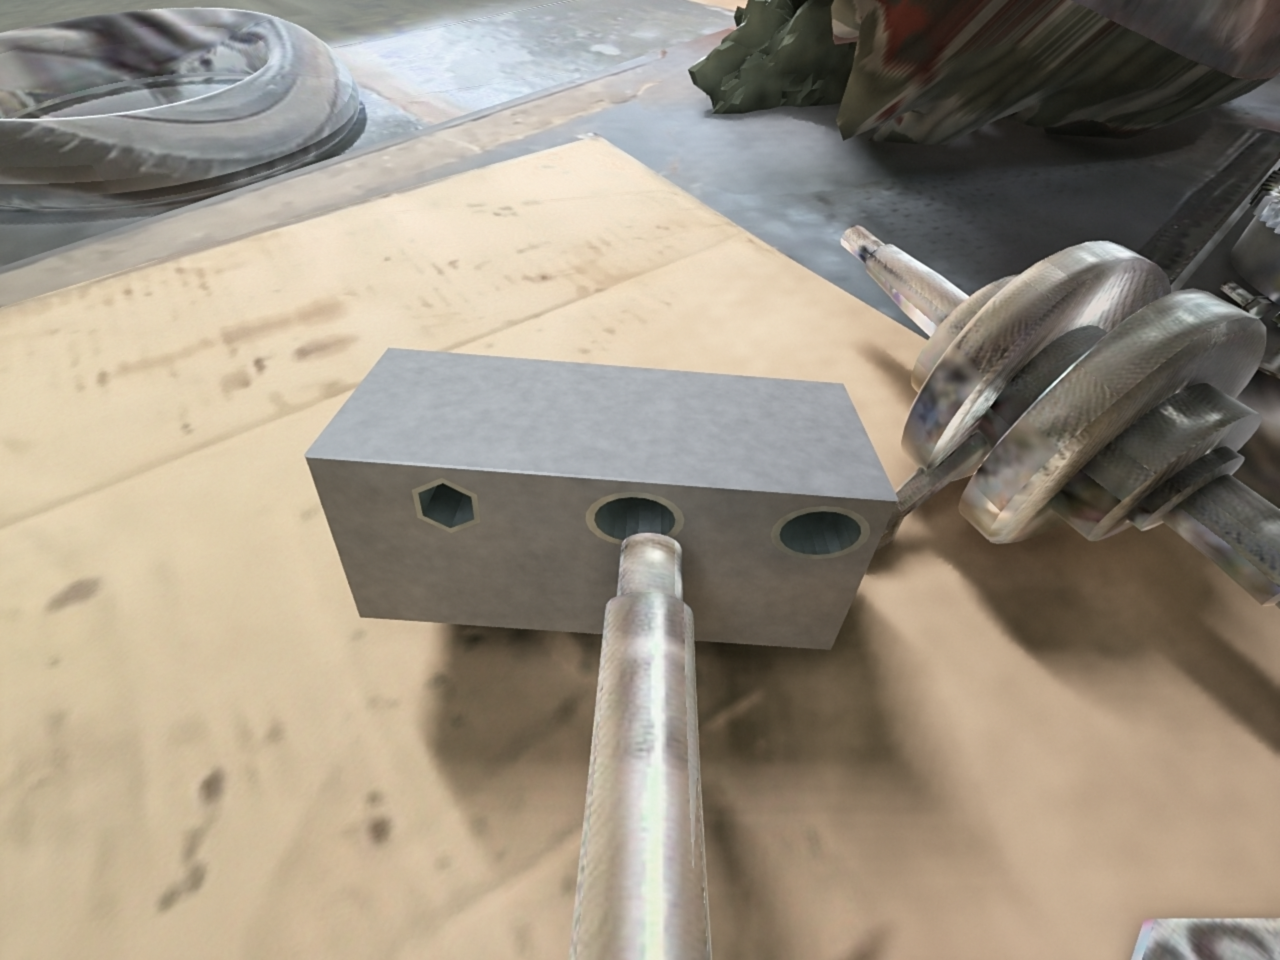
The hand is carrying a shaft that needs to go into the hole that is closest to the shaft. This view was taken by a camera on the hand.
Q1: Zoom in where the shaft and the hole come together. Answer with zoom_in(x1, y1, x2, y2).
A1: zoom_in(470, 480, 910, 920)
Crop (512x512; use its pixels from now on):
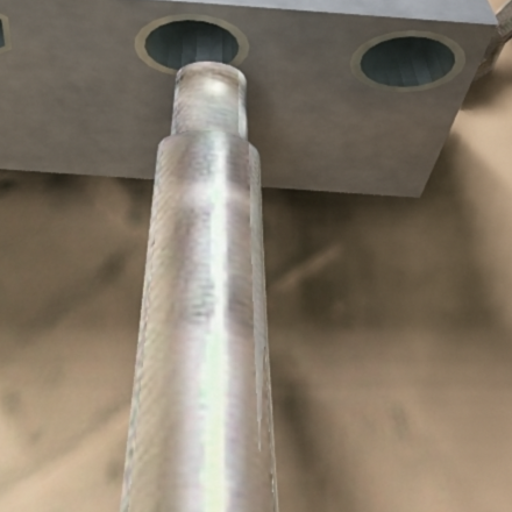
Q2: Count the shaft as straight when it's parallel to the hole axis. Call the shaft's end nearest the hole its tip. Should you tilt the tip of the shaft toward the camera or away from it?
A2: away
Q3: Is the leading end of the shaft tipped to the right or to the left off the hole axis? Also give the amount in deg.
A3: 1° right
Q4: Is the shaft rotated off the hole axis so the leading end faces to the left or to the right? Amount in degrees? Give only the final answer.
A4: 1° right
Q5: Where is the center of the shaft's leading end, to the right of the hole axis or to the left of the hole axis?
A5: Right
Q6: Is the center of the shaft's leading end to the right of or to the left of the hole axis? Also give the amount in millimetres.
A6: 3.7 mm right
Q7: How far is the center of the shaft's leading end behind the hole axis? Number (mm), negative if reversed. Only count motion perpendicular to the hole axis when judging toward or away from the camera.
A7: 2.2
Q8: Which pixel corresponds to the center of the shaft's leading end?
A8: (211, 78)
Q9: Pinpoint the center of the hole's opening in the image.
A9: (191, 46)
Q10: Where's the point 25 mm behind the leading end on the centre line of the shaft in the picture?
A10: (206, 201)
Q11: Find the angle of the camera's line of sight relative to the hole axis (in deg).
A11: 42
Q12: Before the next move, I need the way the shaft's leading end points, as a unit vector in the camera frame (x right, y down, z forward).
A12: [0.04, -0.65, 0.76]
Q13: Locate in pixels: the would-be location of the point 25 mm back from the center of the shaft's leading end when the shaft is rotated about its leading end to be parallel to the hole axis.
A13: (208, 197)
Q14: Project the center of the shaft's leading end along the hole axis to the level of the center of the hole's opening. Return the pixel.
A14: (211, 56)
